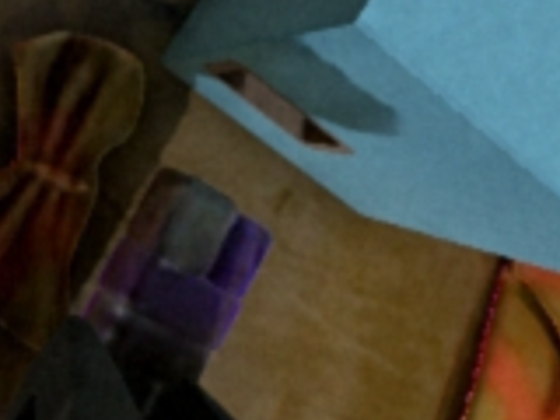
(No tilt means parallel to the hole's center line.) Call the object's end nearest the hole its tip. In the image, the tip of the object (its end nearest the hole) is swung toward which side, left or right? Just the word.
left
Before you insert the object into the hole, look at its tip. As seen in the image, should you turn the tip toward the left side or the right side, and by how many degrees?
The right side, 4 degrees
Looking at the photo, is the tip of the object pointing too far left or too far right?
It's pointing too far left.
